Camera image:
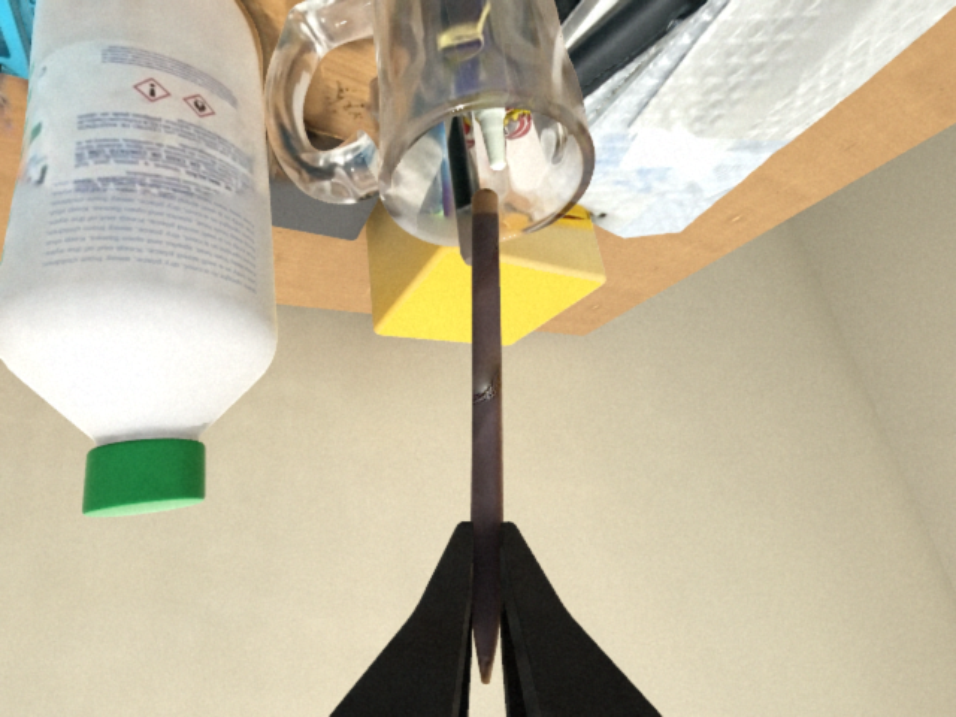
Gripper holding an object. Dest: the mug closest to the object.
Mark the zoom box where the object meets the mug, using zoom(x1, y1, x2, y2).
zoom(260, 0, 700, 440)
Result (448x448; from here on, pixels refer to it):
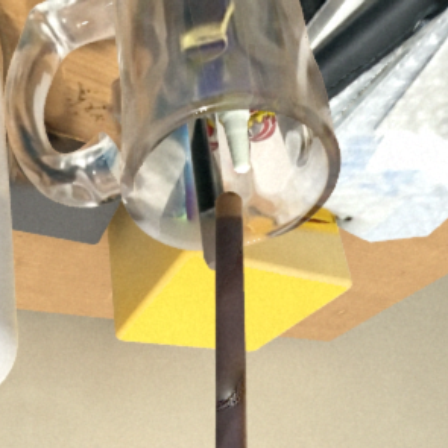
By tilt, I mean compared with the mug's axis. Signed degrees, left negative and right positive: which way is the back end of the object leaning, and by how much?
-8°
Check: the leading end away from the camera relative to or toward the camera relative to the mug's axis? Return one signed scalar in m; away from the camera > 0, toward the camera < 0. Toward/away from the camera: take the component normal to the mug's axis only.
-0.015
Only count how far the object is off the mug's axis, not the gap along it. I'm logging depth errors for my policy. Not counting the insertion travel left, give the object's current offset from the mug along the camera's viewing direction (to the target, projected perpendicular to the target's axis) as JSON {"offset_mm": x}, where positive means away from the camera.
{"offset_mm": -15}
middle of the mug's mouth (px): (232, 192)
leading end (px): (228, 197)
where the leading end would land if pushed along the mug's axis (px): (222, 161)
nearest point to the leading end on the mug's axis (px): (238, 225)
